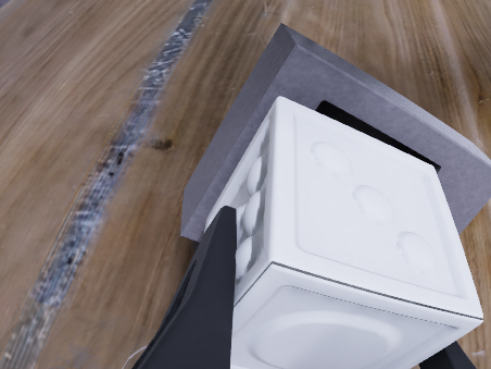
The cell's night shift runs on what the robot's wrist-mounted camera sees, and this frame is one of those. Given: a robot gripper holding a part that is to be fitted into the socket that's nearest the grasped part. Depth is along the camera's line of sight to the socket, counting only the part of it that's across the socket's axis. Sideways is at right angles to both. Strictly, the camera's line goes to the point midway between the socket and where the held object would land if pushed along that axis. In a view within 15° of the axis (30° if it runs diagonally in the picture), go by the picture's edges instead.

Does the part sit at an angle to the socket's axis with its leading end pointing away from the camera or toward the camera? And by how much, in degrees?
5° toward
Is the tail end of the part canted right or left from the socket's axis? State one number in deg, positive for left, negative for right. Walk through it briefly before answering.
Leading end at (316,194)
50 mm back along its center line: (323,342)
If it were straight, that would be at (362,320)
The difference has a component of 46.0 px left
At about 4.42 px/mm, that's 46.0 / 4.42 = 10.4 mm
Its tail end leans asin(10.4 / 50) = 12° that way, so its leading end points right
So: 12
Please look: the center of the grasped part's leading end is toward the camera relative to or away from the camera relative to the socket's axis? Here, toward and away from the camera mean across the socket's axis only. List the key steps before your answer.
Leading end at (316,194), socket at (342,198)
Gap along the axis ≈ 9.8 mm
Pushed straight in, it lands at (309,177)
Its miss has a component of 32.4 px toward the camera
Scale that way ≈ 2.38 px/mm
Offset = 32.4 / 2.38 = 13.6 mm
So: toward
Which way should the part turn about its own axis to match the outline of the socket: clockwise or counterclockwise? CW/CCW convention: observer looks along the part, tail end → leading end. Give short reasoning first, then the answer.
Across its leading end, its midline runs from (237,163) to (384,219)
Matched to the socket, that would run from (240,157) to (380,224)
So it's rolled about 5° counterclockwise
So: clockwise
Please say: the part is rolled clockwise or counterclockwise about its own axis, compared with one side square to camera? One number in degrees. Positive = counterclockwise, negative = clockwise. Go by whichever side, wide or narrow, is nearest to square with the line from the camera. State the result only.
-33
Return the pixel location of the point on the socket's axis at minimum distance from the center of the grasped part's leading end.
(350,215)
